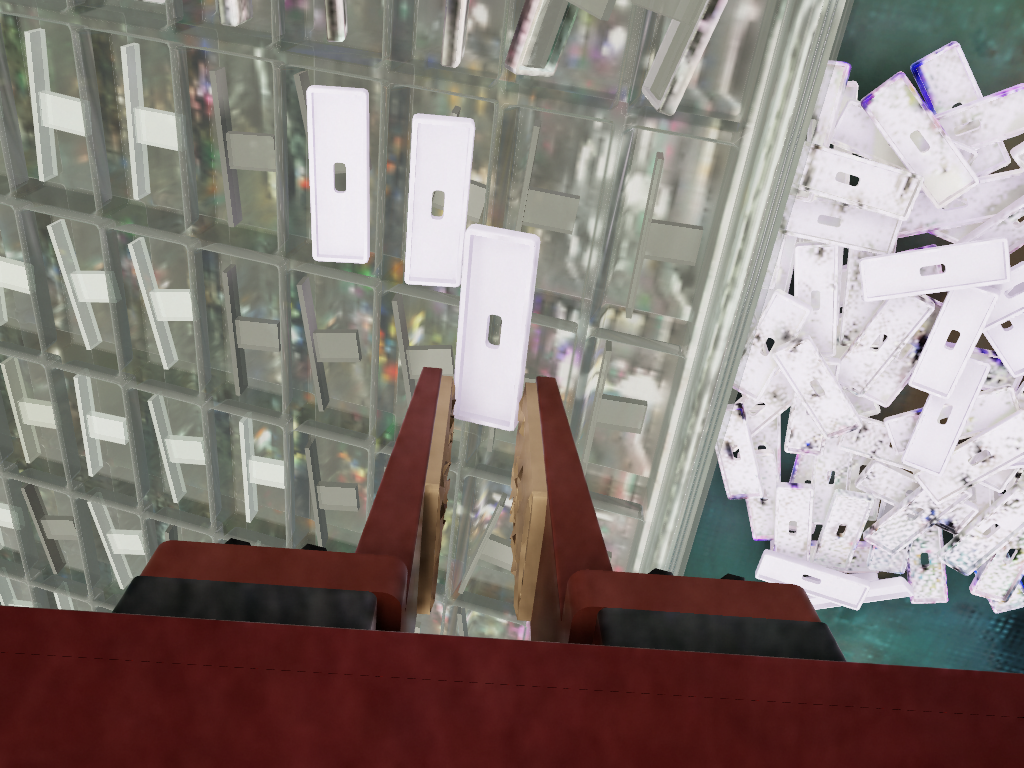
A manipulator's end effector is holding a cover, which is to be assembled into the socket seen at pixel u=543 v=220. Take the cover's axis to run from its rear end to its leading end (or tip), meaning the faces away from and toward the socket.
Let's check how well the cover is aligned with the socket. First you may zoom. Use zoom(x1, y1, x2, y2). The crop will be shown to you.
zoom(290, 90, 840, 640)
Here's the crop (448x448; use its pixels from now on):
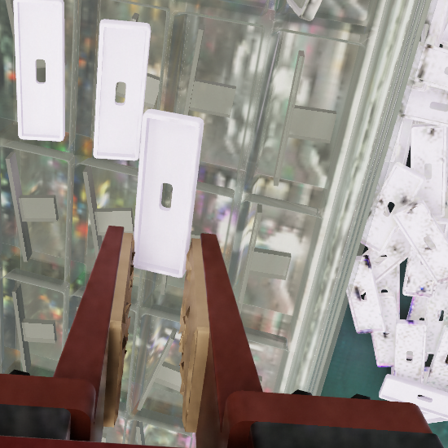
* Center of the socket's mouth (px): (206, 105)
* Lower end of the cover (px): (167, 194)
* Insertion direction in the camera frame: [0.26, -0.47, 0.84]
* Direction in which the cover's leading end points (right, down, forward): [0.26, -0.44, 0.86]
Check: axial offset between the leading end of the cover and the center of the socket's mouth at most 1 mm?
No
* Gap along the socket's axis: 30.9 mm
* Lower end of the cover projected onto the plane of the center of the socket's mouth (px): (201, 142)
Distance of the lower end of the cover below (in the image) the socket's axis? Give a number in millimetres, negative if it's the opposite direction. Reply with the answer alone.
9.6
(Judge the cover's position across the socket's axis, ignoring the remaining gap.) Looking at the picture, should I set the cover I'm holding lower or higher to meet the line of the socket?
higher
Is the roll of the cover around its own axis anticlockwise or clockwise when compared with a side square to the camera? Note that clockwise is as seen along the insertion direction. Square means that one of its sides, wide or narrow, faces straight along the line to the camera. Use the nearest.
Anticlockwise
